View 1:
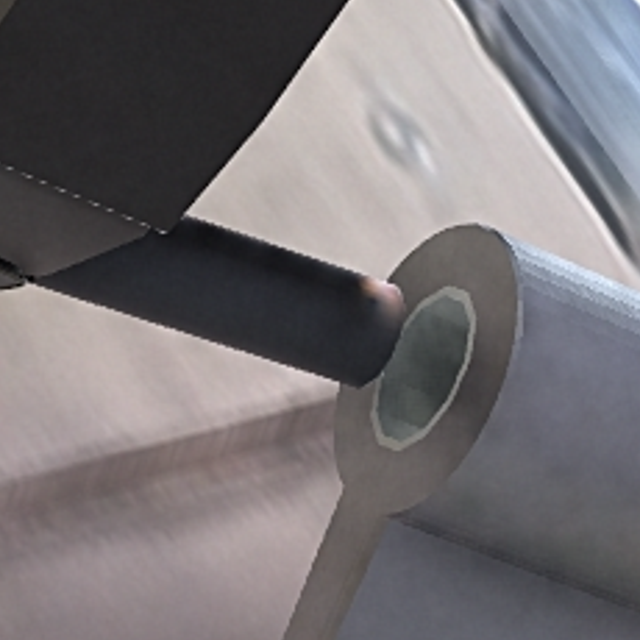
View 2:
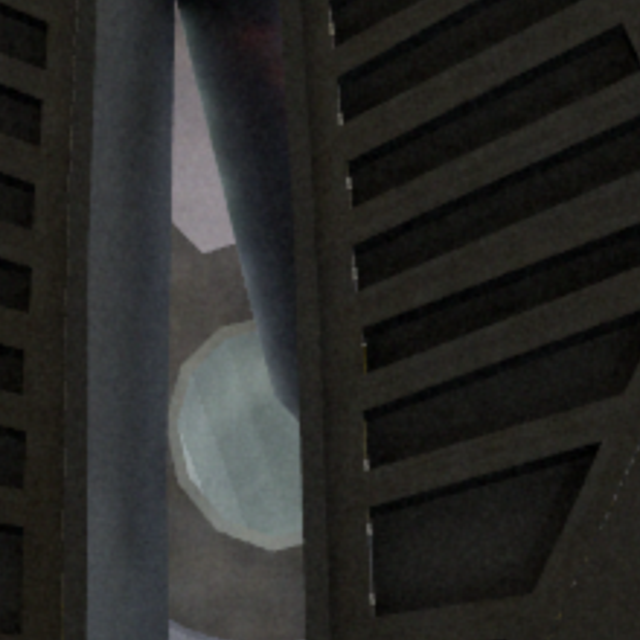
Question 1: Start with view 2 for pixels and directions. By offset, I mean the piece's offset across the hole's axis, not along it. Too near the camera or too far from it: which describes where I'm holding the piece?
Too far from it.
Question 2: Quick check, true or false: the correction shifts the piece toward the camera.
True
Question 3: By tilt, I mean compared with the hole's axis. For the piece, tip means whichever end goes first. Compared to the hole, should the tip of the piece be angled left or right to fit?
Right.
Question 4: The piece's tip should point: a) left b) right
b
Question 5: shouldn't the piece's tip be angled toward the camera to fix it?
no
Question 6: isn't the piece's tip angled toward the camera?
yes
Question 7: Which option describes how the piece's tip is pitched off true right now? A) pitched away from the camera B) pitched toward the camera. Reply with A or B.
B
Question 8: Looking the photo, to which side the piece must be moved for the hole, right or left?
Left
